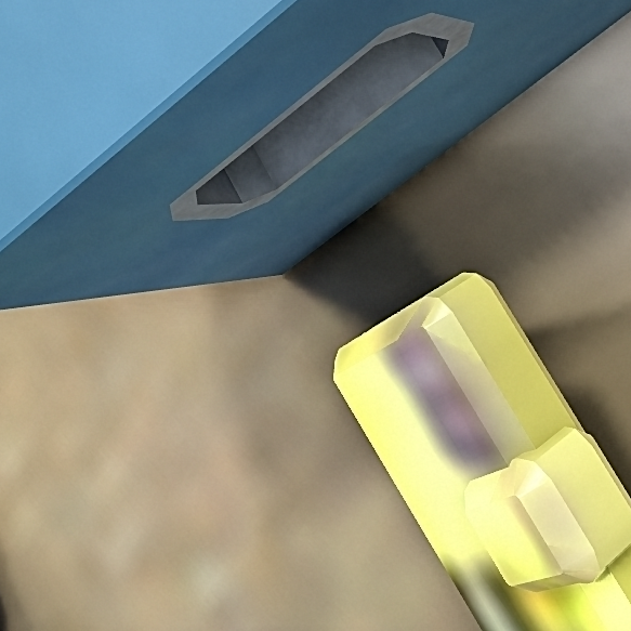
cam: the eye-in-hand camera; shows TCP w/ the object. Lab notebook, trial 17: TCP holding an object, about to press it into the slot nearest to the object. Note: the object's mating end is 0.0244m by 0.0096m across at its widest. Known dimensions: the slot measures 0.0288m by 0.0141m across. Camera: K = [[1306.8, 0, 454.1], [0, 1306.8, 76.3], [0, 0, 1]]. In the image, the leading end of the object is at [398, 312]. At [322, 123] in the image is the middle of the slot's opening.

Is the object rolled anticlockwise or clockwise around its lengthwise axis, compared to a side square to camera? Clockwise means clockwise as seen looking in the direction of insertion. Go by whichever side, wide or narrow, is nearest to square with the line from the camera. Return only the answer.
clockwise

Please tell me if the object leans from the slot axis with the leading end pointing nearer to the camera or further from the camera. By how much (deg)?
nearer, 11°

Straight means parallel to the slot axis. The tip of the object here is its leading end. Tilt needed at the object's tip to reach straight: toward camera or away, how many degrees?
Away, 11°

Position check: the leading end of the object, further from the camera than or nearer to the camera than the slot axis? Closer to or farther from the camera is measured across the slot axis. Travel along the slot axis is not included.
further

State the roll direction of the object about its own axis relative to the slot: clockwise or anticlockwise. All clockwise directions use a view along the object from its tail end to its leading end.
anticlockwise

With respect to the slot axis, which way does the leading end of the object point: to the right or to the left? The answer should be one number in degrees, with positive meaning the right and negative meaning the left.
-2

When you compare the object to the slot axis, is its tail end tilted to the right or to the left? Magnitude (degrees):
right, 2°

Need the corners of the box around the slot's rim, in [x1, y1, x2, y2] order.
[196, 33, 448, 204]

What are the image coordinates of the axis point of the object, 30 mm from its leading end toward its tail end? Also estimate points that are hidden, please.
[555, 573]

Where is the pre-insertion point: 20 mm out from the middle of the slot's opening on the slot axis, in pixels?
[422, 298]

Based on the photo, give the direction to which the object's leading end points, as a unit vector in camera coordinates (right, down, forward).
[-0.53, -0.84, 0.12]

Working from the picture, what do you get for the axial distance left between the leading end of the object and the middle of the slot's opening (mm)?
18 mm

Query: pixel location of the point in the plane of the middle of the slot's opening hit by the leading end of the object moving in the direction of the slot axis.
[315, 166]
